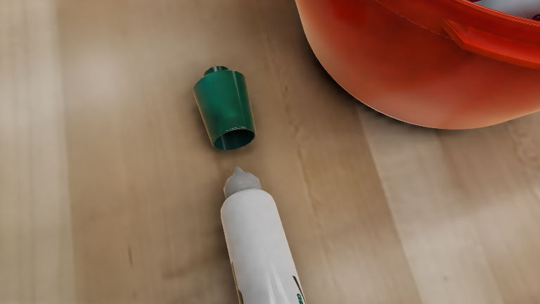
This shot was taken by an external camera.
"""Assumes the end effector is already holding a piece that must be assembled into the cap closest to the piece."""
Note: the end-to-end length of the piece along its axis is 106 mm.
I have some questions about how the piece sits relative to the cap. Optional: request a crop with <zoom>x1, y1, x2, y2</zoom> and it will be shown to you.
<zoom>120, 90, 320, 290</zoom>
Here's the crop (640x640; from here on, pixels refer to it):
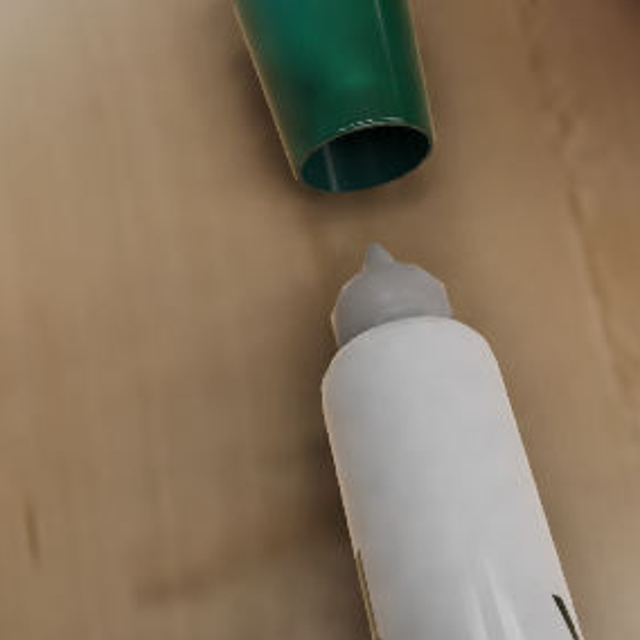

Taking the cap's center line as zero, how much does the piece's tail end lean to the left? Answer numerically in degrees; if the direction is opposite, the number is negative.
0

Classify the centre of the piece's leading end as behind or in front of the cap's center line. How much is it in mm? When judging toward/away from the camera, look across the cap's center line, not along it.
behind, 0.5 mm

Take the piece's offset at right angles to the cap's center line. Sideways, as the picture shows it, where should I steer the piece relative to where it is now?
Further right

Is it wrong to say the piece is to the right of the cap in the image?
Yes

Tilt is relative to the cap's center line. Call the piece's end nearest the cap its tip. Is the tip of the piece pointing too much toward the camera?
No

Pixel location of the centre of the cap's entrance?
(365, 159)

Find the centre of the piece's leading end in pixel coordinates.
(373, 246)

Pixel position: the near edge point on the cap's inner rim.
(358, 129)

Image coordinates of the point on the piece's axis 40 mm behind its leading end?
(465, 594)

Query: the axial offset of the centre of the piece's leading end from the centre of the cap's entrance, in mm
9.6 mm

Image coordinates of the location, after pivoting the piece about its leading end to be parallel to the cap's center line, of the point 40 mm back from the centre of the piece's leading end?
(475, 626)

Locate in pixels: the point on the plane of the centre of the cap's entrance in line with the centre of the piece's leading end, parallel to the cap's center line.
(351, 165)
